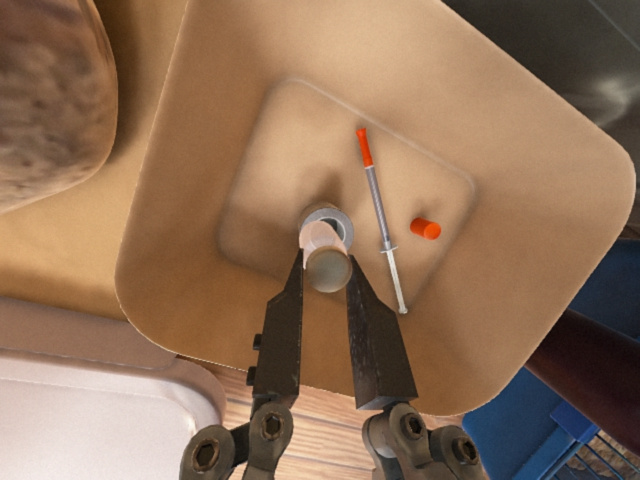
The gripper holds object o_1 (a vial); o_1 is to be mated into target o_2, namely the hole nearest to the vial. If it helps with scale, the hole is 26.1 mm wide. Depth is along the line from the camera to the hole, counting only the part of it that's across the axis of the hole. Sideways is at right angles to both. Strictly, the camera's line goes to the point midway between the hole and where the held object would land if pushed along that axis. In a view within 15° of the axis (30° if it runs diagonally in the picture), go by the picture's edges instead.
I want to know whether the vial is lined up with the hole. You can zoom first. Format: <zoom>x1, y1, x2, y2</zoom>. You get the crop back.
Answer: <zoom>240, 180, 360, 300</zoom>
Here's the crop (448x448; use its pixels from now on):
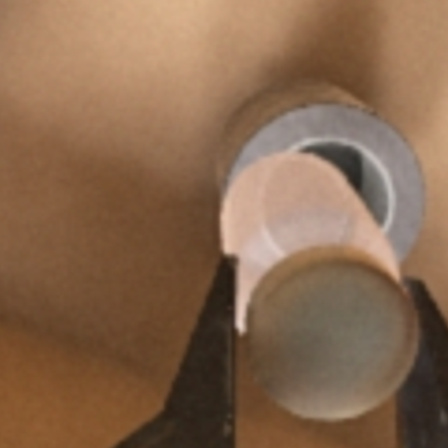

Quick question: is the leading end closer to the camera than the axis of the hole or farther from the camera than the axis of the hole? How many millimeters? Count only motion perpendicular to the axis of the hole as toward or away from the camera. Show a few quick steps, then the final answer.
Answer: Leading end at x=289, y=215, hole at x=326, y=205
Gap along the axis ≈ 26.0 mm
Pushed straight in, it lands at x=274, y=181
Its miss has a component of 45.2 px closer to the camera
Scale that way ≈ 4.77 px/mm
Offset = 45.2 / 4.77 = 9.5 mm
Answer: closer, 9.5 mm

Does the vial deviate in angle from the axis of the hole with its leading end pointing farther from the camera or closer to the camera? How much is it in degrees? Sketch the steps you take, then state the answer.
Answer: Leading end at x=289, y=215
50 mm back along its center line: x=332, y=337
If it were straight, that would be at x=338, y=332
The difference has a component of 1.4 px farther from the camera
At about 8.03 px/mm, that's 1.4 / 8.03 = 0.2 mm
Its tail end leans asin(0.2 / 50) = 0° that way
Answer: 0 deg

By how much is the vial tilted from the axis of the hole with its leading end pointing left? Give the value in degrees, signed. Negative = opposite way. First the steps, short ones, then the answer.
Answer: Leading end at x=289, y=215
50 mm back along its center line: x=332, y=337
If it were straight, that would be at x=338, y=332
The difference has a component of 7.8 px left
At about 8.8 px/mm, that's 7.8 / 8.8 = 0.9 mm
Its tail end leans asin(0.9 / 50) = 1° that way, so its leading end points right
Answer: -1
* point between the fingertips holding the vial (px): x=317, y=273
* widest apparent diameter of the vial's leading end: 134 px
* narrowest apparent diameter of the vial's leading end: 127 px
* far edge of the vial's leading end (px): x=318, y=271
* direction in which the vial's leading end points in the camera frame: [-0.11, -0.29, 0.95]
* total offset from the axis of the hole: 11.8 mm
